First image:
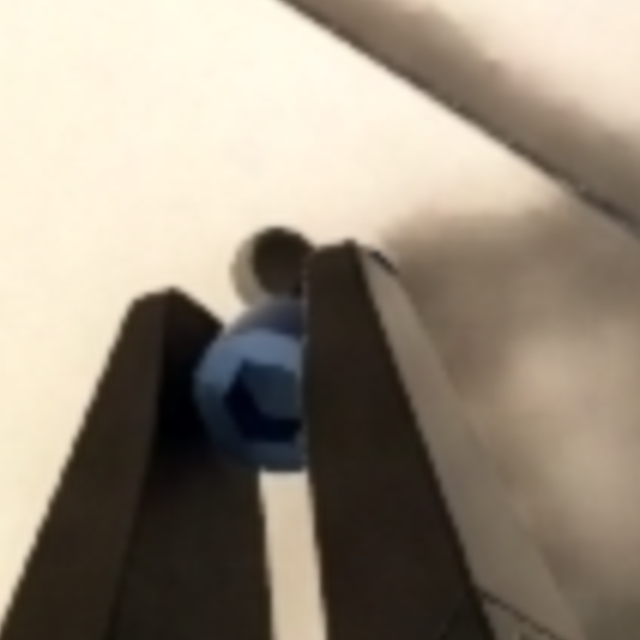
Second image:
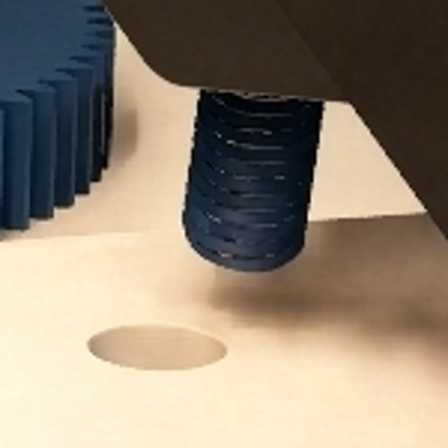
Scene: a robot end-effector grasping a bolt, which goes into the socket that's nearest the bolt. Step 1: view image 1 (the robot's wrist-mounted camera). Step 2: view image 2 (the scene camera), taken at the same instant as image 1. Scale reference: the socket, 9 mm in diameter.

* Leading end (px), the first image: (357, 282)
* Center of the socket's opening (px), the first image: (277, 273)
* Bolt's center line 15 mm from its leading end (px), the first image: (313, 342)
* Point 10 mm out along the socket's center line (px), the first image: (265, 283)
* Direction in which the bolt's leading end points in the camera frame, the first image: [0.28, -0.21, 0.94]
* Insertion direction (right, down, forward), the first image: [0.10, 0.04, 0.99]
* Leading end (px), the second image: (242, 233)
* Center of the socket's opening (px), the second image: (157, 345)
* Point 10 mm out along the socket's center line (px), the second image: (162, 200)
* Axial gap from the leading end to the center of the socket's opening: 5.8 mm
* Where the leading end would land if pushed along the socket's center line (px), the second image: (238, 316)
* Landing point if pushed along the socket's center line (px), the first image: (361, 276)
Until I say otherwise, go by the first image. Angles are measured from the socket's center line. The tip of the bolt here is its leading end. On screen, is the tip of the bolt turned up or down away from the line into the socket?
up
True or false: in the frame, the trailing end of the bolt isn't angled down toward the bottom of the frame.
False
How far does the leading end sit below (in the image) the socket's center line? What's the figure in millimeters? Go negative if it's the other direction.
0.3
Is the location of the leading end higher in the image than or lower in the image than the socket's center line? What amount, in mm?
0.3 mm lower
